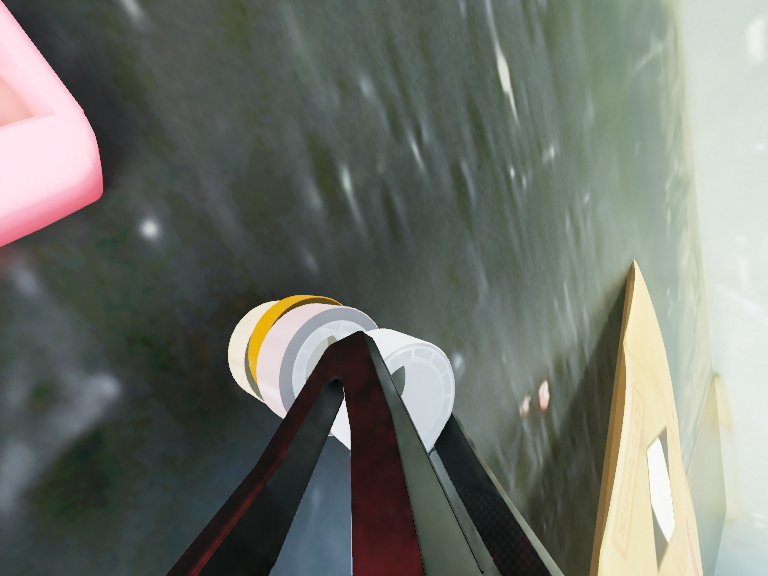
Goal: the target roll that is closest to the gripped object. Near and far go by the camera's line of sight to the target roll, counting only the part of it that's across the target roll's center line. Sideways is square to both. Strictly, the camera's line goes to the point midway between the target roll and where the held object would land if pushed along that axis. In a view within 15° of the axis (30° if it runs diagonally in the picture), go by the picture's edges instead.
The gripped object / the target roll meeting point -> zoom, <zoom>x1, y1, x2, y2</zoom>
<zoom>180, 260, 430, 510</zoom>
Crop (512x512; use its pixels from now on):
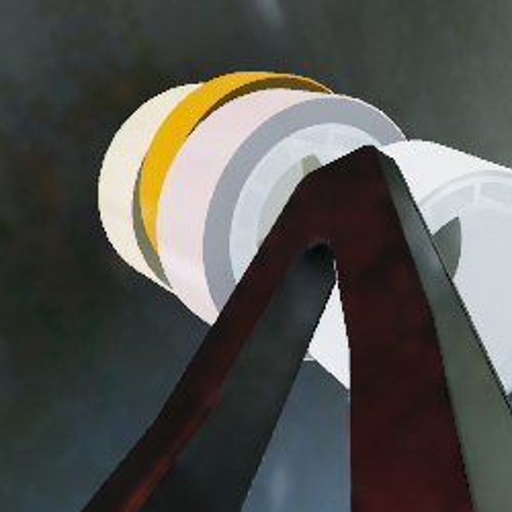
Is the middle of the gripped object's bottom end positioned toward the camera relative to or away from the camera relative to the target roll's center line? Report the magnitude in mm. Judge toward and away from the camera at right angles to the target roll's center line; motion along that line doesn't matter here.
Away, 3.1 mm
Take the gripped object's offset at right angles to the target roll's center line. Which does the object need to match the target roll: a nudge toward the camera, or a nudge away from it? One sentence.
It needs a nudge toward the camera.
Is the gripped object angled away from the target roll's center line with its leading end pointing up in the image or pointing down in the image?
Up
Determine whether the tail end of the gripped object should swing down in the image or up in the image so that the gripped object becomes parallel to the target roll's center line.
Up
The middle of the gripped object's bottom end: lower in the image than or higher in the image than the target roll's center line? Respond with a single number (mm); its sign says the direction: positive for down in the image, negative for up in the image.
0.9
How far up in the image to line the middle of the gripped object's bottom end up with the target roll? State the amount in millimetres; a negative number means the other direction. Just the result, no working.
0.9
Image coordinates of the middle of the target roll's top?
(325, 226)
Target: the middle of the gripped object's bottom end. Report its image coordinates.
(397, 258)
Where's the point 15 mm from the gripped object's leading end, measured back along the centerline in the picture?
(460, 295)
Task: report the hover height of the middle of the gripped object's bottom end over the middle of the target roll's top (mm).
16.3 mm
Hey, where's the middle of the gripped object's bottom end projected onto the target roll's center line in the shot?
(385, 248)
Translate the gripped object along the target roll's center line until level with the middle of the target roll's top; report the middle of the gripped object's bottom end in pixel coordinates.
(337, 237)
